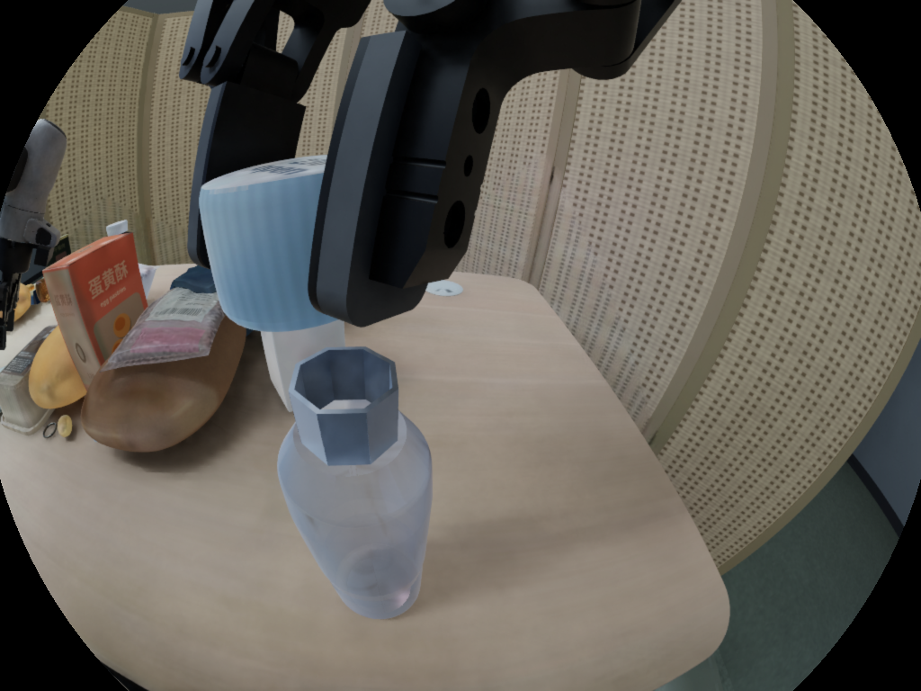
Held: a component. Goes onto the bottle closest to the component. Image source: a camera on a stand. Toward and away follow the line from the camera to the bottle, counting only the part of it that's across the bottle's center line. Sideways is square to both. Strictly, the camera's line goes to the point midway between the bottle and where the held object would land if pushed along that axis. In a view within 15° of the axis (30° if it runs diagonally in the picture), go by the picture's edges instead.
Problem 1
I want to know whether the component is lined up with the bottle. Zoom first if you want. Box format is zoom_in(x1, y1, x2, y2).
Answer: zoom_in(60, 130, 520, 590)
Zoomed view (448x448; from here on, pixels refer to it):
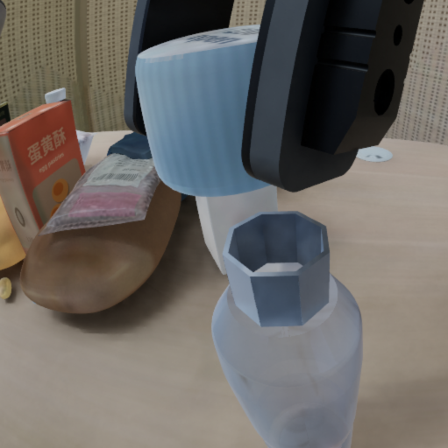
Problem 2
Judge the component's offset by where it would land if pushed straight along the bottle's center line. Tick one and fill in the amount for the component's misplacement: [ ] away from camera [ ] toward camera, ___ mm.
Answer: Toward camera, 4.3 mm
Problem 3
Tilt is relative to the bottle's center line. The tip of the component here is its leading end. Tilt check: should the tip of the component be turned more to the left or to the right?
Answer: left
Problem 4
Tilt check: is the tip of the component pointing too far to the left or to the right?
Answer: right
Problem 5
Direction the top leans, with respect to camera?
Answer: Toward the camera.
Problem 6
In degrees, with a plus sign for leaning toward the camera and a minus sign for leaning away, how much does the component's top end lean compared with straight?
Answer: +5°
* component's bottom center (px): [238, 148]
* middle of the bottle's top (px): [276, 239]
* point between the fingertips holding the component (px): [226, 113]
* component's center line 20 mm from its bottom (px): [226, 47]
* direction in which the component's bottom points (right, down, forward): [-0.08, 0.78, 0.61]
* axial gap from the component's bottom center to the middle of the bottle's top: 26.8 mm
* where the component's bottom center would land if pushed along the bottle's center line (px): [250, 253]
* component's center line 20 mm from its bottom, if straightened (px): [236, 45]
